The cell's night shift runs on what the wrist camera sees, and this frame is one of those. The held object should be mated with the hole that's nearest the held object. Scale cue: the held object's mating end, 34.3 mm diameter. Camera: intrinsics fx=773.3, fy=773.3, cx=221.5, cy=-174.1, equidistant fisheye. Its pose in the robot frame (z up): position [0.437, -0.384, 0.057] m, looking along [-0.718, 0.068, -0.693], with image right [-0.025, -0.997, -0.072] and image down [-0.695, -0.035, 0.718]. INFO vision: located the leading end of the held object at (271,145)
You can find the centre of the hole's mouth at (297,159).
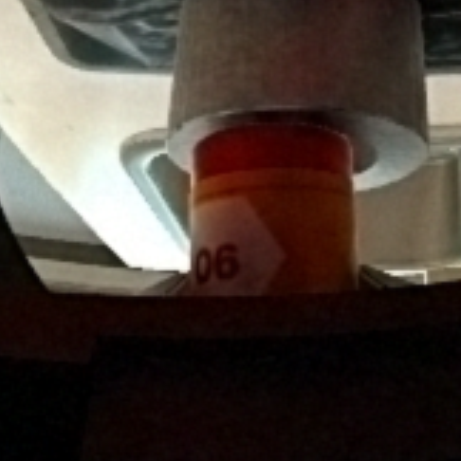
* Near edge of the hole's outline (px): (299,129)
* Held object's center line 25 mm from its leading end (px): (274,258)
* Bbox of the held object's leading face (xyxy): [192, 117, 349, 169]
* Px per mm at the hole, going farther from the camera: 1.4
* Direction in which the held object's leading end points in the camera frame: [0.00, -0.73, 0.68]
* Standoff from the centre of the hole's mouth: 1.5 mm
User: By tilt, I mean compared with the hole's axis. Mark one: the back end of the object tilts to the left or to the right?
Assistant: right
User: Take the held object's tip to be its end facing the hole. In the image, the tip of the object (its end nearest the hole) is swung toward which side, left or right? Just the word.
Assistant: left
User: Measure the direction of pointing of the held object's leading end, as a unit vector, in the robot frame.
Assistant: [0.02, 0.07, -1.00]
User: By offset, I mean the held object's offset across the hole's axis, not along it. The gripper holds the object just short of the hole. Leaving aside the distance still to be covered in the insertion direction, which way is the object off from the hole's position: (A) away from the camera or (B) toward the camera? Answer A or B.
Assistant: B
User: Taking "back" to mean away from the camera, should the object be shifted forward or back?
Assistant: back
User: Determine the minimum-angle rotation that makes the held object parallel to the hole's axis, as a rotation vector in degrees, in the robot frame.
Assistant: [-4, 1, 0]
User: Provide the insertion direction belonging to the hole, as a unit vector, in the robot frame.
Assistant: [0.00, 0.00, -1.00]
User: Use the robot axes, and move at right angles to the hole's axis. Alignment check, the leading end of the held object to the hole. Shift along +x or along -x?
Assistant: -x
